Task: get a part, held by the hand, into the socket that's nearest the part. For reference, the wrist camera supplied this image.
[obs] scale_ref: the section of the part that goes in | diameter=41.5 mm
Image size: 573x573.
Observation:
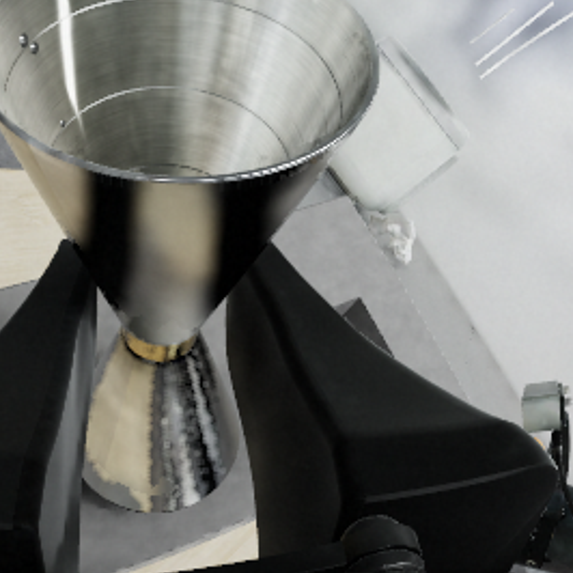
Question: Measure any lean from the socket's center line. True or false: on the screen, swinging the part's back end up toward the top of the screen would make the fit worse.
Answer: True
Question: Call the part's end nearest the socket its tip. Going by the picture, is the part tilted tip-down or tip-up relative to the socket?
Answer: tip-down
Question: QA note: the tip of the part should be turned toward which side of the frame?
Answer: Left
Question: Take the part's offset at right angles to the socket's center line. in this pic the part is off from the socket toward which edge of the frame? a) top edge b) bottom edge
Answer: b
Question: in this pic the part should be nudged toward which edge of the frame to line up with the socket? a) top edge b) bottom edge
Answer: a
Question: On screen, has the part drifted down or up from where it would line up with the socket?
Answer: Down
